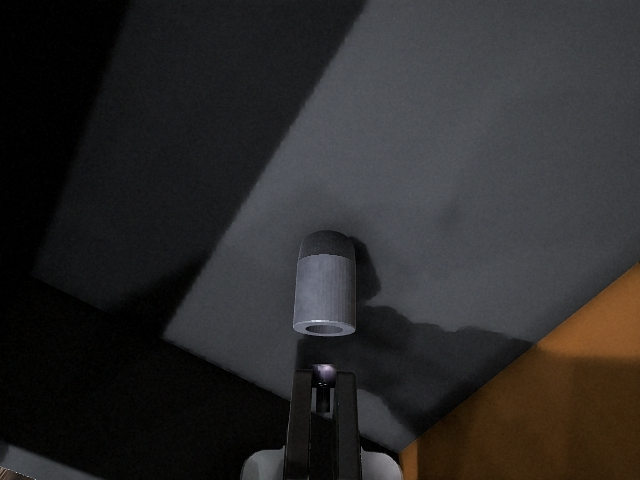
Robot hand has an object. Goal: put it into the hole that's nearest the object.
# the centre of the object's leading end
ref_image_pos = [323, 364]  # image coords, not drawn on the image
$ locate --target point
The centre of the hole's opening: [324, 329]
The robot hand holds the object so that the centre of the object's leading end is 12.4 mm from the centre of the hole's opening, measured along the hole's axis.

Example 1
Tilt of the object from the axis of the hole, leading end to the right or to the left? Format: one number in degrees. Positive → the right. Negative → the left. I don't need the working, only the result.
-1

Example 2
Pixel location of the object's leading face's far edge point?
[323, 365]

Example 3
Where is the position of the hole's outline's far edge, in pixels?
[324, 333]

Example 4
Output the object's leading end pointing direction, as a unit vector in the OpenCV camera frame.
[0.02, -0.93, 0.36]

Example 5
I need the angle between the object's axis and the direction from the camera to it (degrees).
87

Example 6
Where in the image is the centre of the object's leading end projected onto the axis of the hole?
[323, 363]

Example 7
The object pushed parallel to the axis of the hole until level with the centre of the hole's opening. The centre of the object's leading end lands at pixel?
[324, 331]

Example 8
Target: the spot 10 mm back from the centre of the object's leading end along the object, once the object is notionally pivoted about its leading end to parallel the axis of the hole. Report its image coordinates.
[322, 393]
